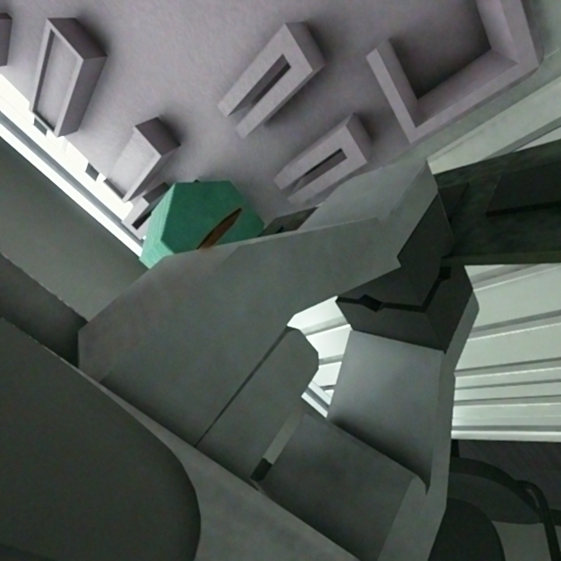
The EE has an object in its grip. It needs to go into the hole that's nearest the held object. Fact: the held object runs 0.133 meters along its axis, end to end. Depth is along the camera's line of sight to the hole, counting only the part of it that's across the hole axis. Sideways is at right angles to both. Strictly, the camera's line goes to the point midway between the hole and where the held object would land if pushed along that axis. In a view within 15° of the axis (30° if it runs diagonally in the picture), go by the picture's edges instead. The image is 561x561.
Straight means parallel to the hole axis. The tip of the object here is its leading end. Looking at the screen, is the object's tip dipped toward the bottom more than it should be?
No

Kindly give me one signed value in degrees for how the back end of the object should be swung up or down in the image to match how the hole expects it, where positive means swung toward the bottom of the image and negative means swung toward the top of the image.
-7°

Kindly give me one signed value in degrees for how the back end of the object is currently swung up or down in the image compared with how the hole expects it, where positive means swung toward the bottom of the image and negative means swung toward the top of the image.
+7°

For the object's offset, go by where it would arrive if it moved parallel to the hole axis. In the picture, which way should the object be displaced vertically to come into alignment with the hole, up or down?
Up

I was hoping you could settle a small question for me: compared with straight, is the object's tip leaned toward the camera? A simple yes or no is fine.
No

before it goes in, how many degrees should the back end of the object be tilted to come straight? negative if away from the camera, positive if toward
-4°

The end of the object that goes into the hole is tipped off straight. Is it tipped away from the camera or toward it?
away
